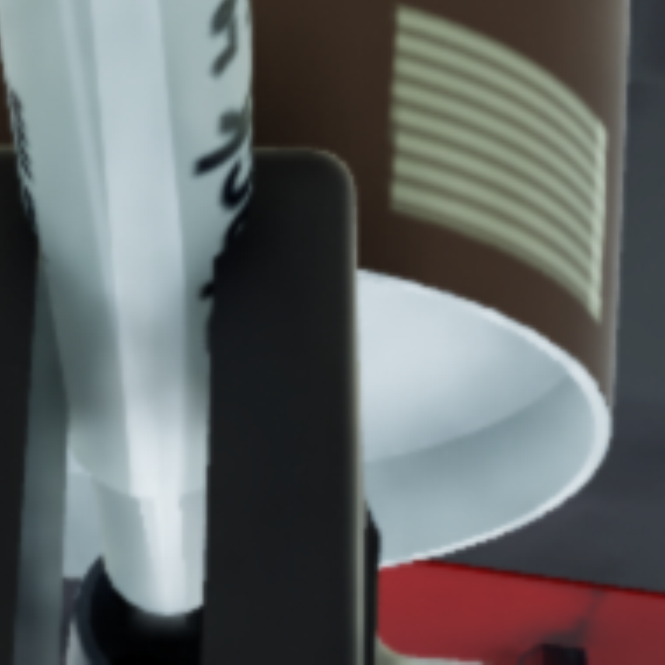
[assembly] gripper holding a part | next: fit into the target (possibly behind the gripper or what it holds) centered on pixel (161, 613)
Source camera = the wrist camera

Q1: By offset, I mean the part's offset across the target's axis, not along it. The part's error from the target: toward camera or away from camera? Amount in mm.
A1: Away from camera, 1.6 mm.

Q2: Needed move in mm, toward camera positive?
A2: 1.6 mm

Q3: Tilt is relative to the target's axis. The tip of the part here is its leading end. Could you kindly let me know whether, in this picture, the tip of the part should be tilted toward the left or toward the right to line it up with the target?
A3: The tip should be tilted toward the left.

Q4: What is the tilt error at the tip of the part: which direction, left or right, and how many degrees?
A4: Right, 5°

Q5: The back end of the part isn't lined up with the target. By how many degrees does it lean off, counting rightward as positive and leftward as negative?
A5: -5°
